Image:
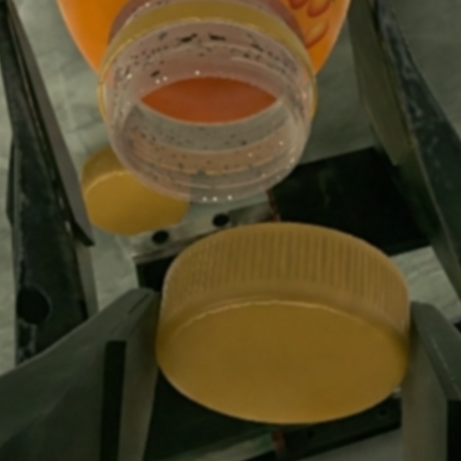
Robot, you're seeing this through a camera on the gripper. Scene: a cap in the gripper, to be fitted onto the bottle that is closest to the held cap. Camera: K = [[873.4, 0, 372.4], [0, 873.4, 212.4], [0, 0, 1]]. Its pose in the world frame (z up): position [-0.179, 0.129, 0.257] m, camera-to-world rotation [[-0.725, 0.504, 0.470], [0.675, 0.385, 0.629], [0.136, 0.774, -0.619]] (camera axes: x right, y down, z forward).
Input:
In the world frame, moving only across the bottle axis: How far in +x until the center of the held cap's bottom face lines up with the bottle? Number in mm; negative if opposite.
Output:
3
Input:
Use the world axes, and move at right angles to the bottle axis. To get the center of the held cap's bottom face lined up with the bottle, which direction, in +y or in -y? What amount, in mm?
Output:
-y, 12 mm
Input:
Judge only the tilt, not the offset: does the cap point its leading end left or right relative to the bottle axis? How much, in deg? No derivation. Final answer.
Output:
right, 8 deg
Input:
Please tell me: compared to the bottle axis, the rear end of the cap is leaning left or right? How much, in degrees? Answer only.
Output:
left, 8 deg
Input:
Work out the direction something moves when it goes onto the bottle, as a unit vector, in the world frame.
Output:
[0.00, 0.00, -1.00]
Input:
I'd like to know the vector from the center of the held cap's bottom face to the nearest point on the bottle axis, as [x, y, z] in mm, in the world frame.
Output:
[3.5, -12.4, 0.0]
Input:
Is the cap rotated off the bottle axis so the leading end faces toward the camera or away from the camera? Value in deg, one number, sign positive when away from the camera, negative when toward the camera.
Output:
1
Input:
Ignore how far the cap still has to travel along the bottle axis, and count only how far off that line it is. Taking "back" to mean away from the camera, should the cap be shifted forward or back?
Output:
forward
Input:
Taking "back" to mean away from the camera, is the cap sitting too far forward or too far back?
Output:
too far back
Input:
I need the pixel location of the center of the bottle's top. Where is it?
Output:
[211, 142]
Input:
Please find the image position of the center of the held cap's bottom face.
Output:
[288, 299]
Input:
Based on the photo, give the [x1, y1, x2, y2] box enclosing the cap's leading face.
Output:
[164, 222, 409, 362]
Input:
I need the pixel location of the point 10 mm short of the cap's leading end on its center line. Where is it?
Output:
[284, 352]
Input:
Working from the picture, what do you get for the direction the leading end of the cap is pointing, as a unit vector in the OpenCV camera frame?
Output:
[0.00, -0.76, 0.65]
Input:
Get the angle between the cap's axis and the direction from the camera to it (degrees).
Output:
55 deg
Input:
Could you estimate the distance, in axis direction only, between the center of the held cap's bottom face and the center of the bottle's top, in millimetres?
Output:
31 mm
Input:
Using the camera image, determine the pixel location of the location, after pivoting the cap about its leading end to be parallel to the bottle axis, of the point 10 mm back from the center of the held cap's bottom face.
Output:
[292, 352]
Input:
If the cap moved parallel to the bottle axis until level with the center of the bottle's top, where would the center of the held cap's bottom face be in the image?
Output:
[275, 161]
